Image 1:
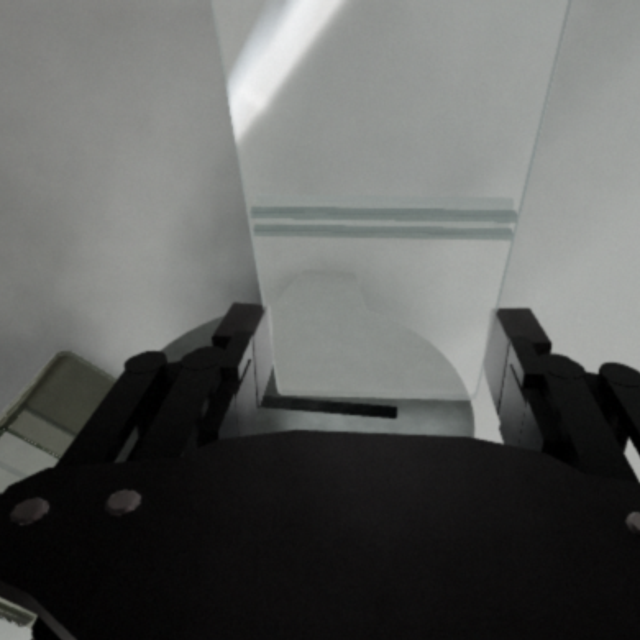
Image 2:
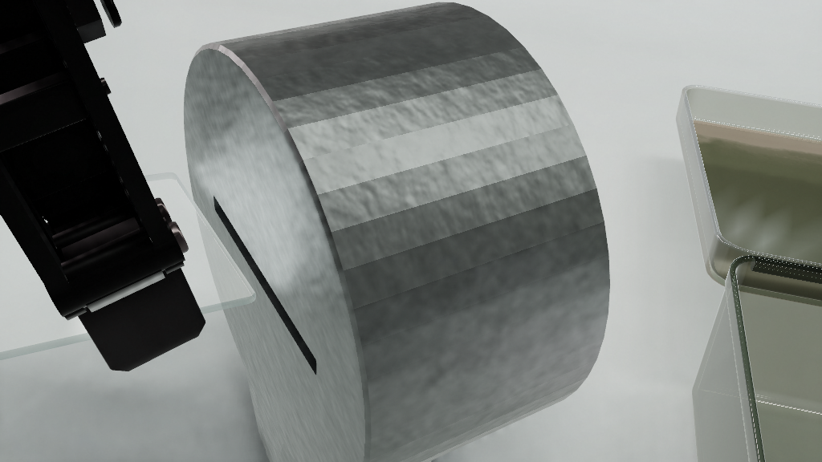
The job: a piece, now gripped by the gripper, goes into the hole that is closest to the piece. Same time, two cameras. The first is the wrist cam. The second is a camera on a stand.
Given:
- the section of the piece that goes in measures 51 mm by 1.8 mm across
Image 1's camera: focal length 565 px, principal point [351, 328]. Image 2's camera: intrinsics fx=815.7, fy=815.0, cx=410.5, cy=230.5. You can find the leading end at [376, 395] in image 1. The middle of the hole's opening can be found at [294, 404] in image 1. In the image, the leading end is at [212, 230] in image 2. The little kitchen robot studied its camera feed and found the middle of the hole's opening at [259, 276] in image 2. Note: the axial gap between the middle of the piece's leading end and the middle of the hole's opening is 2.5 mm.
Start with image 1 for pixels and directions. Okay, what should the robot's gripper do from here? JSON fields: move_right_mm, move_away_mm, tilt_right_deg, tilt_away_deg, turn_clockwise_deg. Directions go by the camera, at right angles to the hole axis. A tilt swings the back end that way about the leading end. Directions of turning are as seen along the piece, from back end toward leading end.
{"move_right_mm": -21.2, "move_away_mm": 0.1, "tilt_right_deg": 1, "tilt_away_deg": 7, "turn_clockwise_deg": 4}
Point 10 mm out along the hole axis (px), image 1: [292, 376]
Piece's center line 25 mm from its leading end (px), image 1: [378, 328]
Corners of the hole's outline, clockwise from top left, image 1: [197, 390], [397, 406], [397, 419], [192, 401]
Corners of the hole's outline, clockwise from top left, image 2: [213, 194], [316, 360], [316, 376], [214, 209]
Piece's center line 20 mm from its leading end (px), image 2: [118, 247]
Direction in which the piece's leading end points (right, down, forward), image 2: [0.84, -0.17, 0.51]
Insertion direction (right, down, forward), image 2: [0.86, -0.27, 0.43]
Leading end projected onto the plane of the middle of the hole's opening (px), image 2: [224, 227]
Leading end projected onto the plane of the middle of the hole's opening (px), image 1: [375, 402]
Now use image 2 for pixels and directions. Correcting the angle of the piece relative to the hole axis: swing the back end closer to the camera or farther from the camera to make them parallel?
Farther
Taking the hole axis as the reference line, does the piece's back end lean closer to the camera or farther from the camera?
Closer
